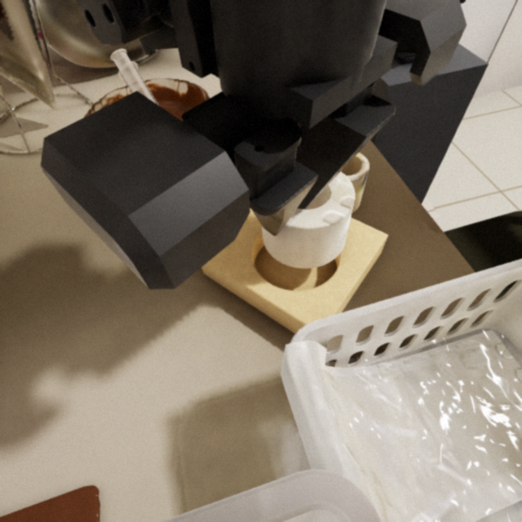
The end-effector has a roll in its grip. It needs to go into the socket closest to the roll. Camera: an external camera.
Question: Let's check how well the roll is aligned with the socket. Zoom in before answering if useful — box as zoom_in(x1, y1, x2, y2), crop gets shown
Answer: zoom_in(200, 160, 390, 350)
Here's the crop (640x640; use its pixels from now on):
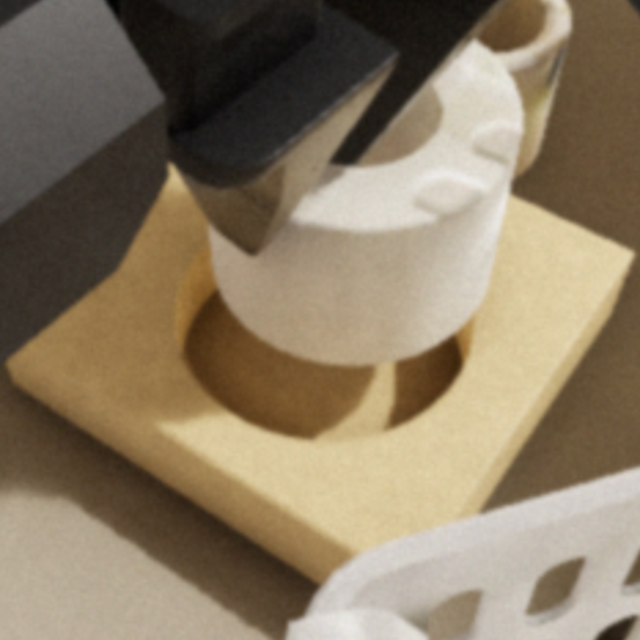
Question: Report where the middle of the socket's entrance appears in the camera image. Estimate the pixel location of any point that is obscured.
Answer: (322, 310)
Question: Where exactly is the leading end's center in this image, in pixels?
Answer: (350, 251)
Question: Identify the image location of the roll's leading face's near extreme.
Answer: (343, 365)
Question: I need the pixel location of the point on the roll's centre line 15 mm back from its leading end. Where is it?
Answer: (352, 204)
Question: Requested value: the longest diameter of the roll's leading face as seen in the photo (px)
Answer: 278 px
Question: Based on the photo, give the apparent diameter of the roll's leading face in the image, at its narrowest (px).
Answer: 213 px
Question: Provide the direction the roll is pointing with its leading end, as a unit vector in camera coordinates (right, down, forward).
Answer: [0.07, 0.57, 0.82]
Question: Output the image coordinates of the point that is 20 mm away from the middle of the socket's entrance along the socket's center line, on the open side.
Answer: (325, 252)
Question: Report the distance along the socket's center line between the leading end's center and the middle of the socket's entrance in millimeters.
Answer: 7 mm
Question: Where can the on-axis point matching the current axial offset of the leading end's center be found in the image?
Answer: (323, 291)
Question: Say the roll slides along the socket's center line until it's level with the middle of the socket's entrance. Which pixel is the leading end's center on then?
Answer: (348, 271)
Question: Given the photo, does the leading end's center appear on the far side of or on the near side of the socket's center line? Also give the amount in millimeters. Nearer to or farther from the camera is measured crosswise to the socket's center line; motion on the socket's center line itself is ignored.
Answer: far side, 11 mm
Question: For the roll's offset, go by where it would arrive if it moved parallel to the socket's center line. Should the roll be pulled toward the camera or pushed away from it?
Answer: pulled
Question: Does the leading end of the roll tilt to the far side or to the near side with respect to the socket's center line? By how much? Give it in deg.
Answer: near side, 1°
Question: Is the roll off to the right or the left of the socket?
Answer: It's off to the right.
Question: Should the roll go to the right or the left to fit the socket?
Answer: It should go to the left.
